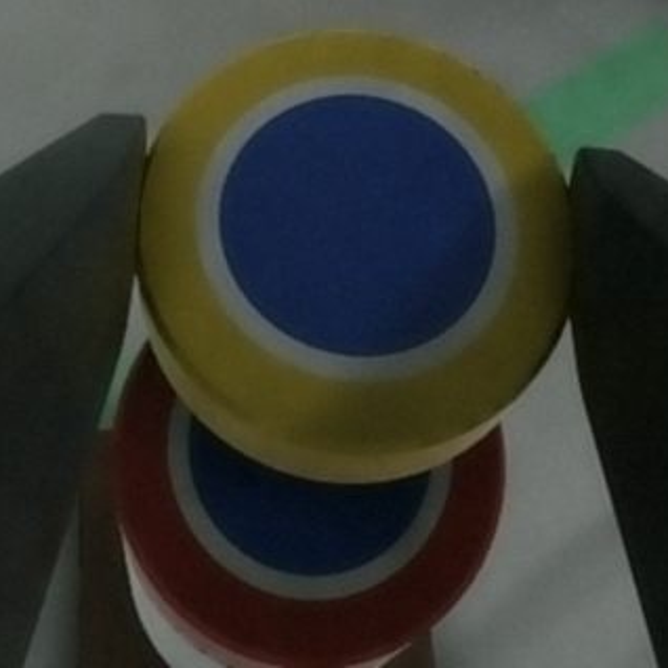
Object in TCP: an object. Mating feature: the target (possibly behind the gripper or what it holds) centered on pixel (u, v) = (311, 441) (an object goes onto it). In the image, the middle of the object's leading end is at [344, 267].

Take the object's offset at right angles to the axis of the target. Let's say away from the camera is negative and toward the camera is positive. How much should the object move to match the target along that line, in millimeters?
+13 mm
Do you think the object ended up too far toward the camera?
No
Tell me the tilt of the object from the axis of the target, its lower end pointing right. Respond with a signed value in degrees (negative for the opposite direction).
1
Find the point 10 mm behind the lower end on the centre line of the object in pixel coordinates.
[354, 229]
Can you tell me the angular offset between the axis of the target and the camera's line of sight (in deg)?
15 deg
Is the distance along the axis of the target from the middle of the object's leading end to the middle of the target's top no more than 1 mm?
no
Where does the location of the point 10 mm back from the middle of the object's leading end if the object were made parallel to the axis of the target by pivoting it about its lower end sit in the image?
[357, 226]
